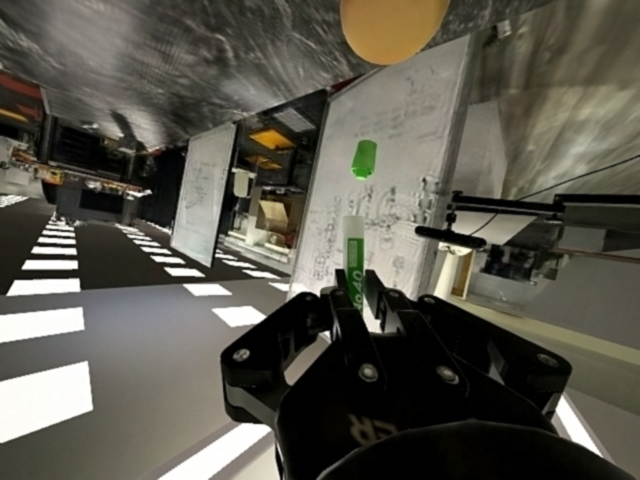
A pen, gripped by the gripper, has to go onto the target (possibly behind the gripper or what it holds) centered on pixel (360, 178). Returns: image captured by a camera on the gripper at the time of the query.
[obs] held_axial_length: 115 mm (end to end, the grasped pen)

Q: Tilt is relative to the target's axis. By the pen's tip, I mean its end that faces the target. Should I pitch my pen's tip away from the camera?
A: No.

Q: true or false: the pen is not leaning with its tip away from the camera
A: false

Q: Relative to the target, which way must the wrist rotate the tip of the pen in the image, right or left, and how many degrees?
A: Right, 10.5 degrees
